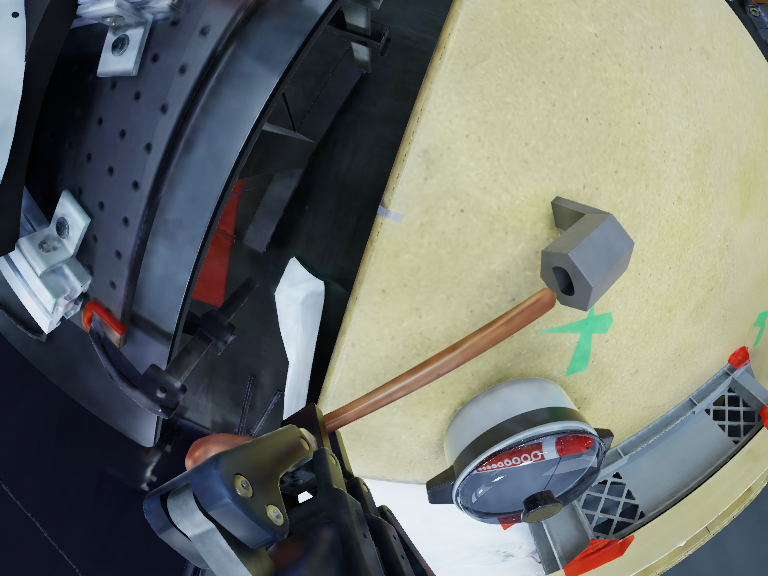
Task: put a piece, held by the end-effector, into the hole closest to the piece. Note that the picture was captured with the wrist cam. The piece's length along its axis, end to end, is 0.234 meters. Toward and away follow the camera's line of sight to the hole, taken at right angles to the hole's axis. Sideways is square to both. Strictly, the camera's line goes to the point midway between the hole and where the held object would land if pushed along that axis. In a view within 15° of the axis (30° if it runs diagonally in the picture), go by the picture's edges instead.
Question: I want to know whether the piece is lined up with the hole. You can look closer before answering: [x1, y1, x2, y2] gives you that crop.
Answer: [480, 240, 590, 350]
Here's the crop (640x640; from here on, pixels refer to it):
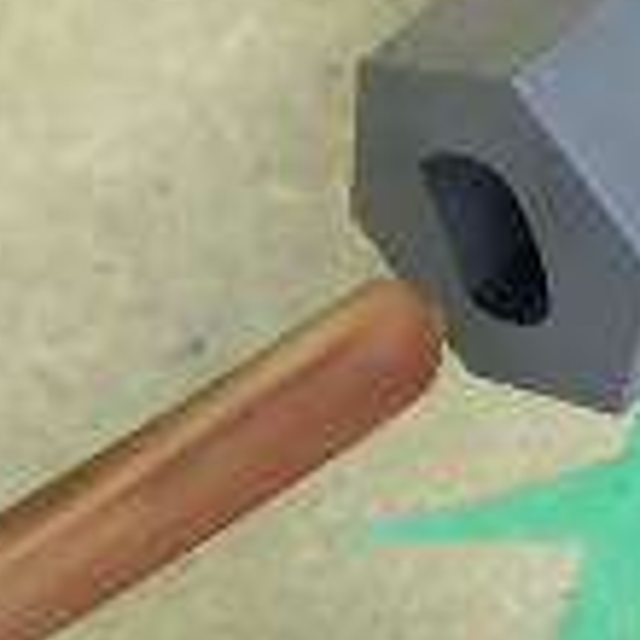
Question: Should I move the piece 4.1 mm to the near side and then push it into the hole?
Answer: Not yet. Swing the piece's rear end 7° toward the bottom of the picture and 8° to the near side, pivoting on its leading end. Then make that move, and push it straight in.
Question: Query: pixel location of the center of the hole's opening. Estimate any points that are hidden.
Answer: x=490, y=241
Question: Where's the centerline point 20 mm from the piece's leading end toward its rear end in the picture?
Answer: x=252, y=435
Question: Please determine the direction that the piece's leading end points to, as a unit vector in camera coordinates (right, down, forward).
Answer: [0.86, -0.50, -0.03]
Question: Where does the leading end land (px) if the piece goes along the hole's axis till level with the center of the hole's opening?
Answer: x=481, y=271
